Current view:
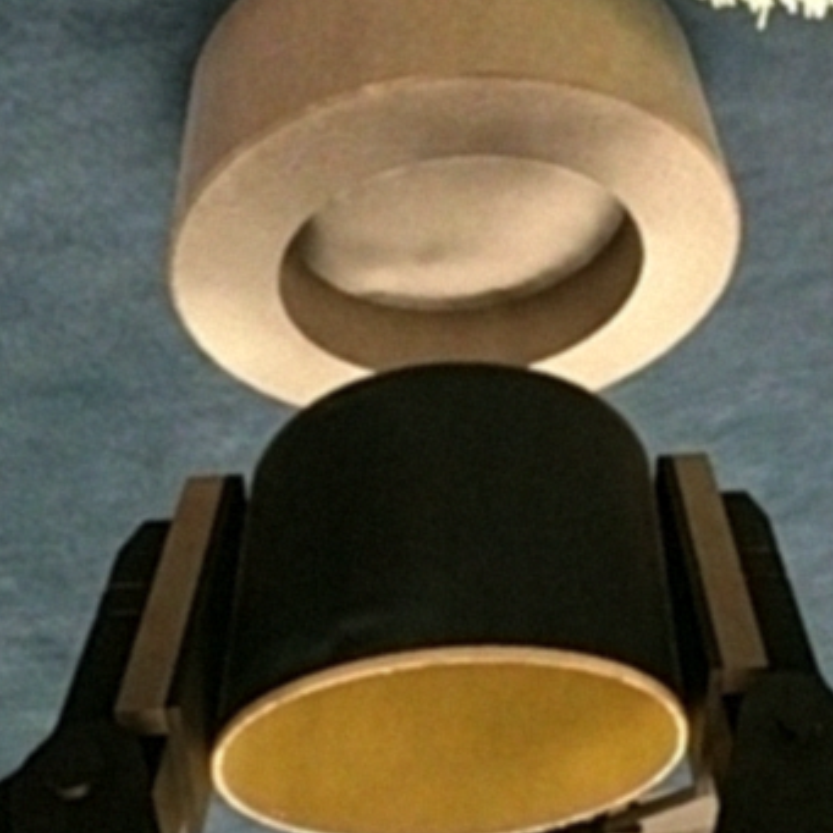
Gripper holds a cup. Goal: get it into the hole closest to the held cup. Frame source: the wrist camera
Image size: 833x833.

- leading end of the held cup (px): (455, 462)
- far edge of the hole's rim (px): (472, 378)
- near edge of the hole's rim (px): (457, 156)
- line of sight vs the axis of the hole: 53 degrees
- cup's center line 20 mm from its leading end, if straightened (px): (465, 597)
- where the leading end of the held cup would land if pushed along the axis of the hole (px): (443, 297)

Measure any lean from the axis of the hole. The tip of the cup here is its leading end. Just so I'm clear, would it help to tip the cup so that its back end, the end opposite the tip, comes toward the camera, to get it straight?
No

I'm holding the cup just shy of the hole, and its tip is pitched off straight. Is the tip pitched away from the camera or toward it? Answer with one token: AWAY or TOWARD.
AWAY

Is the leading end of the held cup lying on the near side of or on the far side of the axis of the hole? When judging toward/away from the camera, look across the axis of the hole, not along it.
far side

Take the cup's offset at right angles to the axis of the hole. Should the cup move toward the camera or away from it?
toward

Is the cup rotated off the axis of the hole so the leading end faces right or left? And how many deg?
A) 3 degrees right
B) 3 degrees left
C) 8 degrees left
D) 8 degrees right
A

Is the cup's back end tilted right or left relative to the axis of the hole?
left
